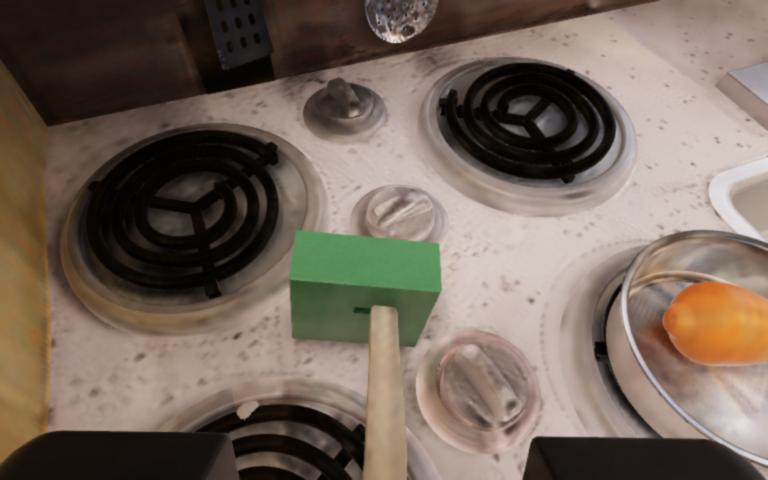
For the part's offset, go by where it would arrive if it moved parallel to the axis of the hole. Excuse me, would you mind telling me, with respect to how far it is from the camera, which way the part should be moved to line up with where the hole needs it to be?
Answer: Farther from the camera

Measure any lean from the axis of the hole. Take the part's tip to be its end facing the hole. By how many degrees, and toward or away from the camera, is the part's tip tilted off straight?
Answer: 7.7 degrees, away from the camera.

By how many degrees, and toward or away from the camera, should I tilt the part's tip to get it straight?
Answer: 7.7 degrees, toward the camera.

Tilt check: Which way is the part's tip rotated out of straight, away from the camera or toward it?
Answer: The tip is rotated 7.7° away from the camera.

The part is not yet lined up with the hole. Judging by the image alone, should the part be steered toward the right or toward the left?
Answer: Toward the left
